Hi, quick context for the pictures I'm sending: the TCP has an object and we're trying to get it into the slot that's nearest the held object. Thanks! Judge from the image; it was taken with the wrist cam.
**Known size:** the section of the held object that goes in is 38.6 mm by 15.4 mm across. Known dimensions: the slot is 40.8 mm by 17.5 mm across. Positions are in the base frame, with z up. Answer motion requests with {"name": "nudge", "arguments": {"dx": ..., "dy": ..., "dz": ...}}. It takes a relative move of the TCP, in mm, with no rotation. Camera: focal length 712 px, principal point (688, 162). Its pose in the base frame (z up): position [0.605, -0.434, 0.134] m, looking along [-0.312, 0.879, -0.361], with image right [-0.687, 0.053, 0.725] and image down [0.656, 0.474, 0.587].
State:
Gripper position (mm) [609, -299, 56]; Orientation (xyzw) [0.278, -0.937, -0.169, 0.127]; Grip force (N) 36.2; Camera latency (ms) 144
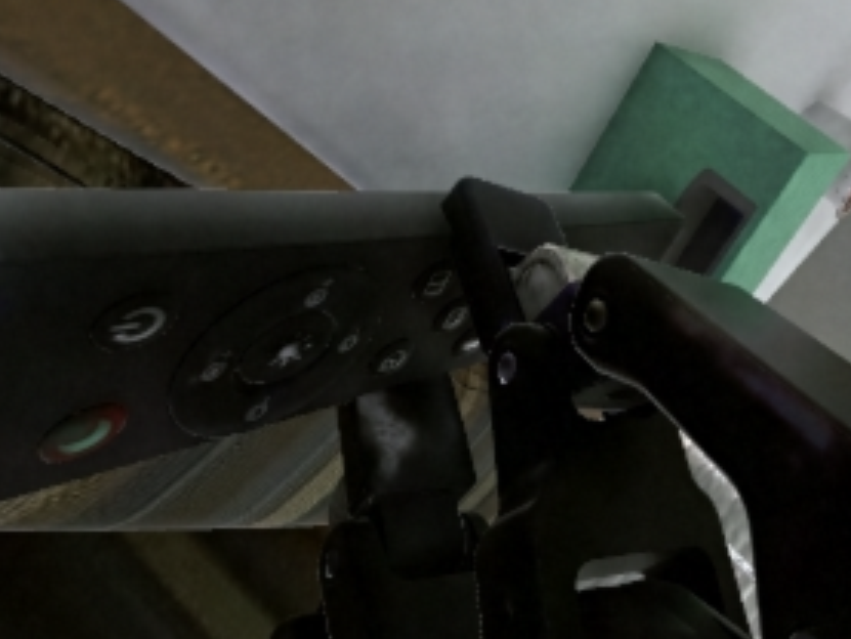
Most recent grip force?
36.2 N
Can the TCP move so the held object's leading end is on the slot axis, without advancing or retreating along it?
{"name": "nudge", "arguments": {"dx": -8, "dy": -6, "dz": 11}}
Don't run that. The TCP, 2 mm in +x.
{"name": "nudge", "arguments": {"dx": 2, "dy": 0, "dz": 0}}
